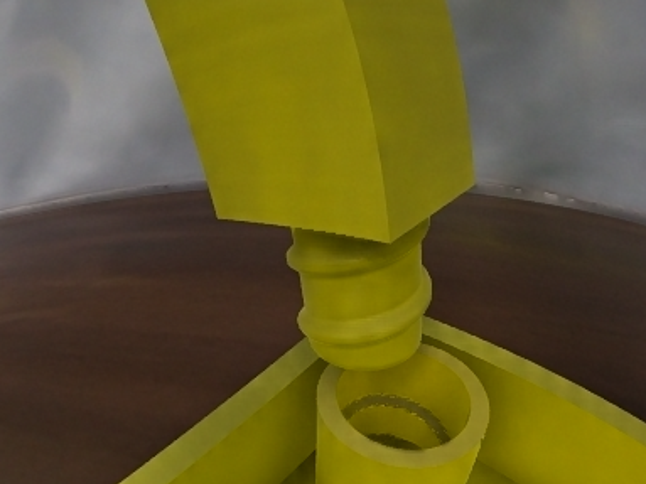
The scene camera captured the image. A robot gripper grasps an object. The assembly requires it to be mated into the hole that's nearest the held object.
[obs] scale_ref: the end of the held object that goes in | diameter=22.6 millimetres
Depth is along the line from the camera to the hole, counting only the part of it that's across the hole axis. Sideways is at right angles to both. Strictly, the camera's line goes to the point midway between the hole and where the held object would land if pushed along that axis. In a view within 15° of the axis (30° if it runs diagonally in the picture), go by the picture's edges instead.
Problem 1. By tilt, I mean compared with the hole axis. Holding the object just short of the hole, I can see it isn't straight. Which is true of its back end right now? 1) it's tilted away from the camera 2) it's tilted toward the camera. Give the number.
1

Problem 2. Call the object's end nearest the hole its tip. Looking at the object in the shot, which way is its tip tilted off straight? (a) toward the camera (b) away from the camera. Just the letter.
a

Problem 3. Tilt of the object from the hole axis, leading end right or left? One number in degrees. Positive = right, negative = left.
4

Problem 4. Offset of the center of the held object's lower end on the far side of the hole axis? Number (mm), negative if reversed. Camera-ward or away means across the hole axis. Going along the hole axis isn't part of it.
6

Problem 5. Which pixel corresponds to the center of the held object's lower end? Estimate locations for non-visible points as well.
[365, 337]

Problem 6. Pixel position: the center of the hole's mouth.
[404, 395]

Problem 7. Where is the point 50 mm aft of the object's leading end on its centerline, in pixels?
[314, 33]

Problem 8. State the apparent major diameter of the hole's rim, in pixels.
136 px

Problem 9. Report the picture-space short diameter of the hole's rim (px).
96 px

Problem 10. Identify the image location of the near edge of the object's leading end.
[359, 372]

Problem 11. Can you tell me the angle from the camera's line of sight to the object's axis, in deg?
58°

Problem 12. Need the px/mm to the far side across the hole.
3.9

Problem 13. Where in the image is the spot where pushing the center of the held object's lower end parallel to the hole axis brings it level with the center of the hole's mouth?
[363, 368]

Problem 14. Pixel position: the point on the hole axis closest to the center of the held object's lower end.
[408, 363]
